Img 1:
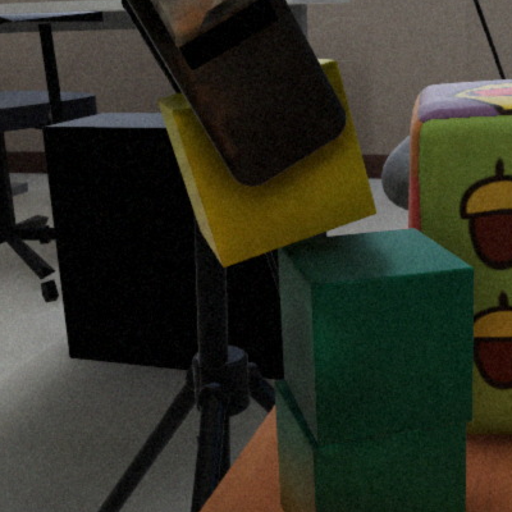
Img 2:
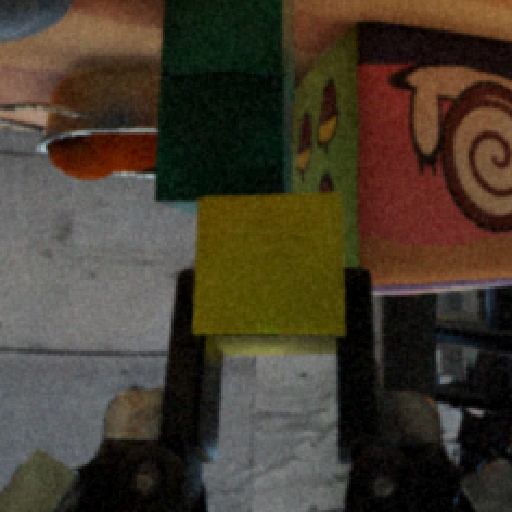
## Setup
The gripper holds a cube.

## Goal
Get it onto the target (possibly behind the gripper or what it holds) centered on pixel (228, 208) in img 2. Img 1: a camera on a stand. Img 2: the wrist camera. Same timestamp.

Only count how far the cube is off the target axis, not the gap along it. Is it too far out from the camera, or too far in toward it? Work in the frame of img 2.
Too far in toward the camera, 14.8 mm.

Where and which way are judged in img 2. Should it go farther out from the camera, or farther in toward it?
Farther out from the camera, 14.8 mm.

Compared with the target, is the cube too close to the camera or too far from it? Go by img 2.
Too close

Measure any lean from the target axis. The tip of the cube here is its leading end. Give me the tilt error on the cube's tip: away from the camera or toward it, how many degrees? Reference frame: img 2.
Away from the camera, 13.5°

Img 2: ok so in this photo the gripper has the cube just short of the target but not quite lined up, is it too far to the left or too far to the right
too far to the right

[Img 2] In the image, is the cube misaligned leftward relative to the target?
No

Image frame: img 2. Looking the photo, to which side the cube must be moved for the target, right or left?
Left

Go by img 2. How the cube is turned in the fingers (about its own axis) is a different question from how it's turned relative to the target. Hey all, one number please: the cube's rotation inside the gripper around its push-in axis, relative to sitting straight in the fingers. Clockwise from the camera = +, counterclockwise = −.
-1.7°

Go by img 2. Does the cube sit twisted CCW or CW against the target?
It sits twisted 1.6° CCW.

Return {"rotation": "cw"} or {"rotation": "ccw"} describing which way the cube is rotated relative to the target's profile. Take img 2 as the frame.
{"rotation": "ccw"}
